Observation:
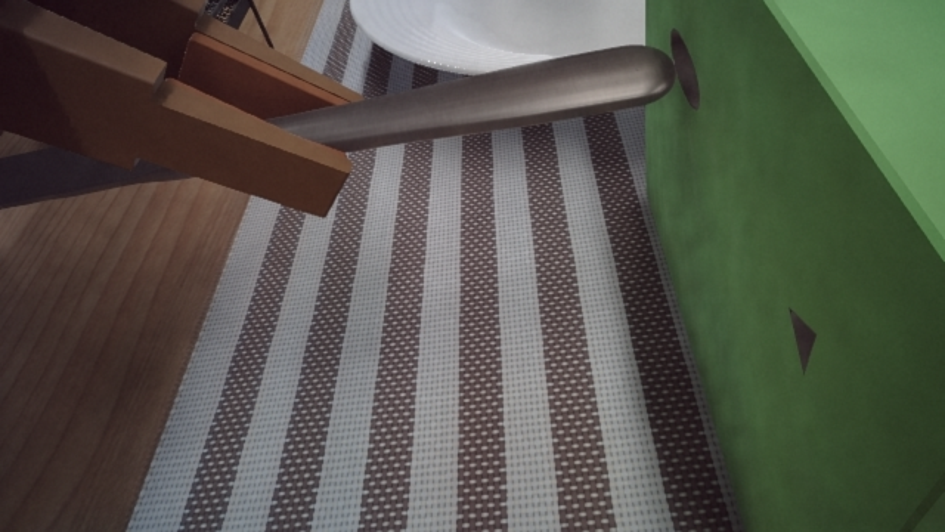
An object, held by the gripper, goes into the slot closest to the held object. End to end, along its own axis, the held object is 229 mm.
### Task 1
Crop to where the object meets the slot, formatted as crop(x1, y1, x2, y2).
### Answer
crop(350, 0, 790, 440)
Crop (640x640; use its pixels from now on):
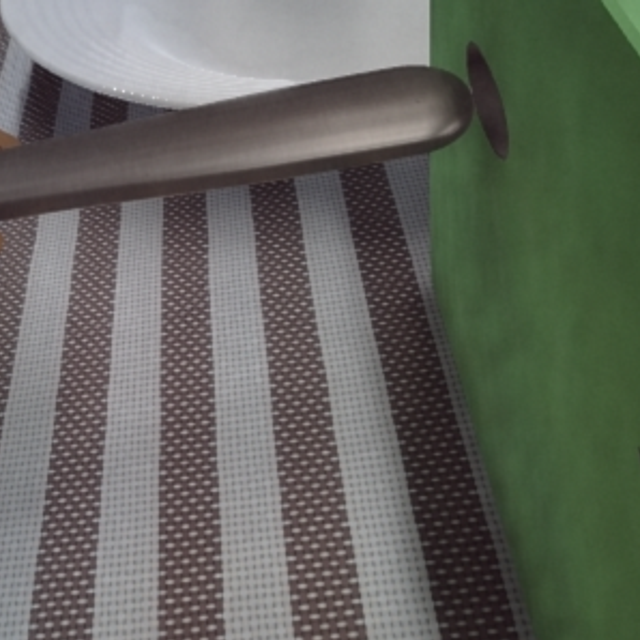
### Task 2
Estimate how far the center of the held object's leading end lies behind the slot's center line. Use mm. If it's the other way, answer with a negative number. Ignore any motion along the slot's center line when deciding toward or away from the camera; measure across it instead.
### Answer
-0.6
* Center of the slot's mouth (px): [485, 98]
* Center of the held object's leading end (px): [471, 97]
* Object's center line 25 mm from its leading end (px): [284, 131]
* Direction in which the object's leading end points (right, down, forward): [0.98, -0.15, -0.12]
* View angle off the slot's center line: 78°
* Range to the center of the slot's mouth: 13.6 cm
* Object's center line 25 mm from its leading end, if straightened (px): [284, 130]
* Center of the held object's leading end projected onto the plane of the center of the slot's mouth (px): [486, 94]
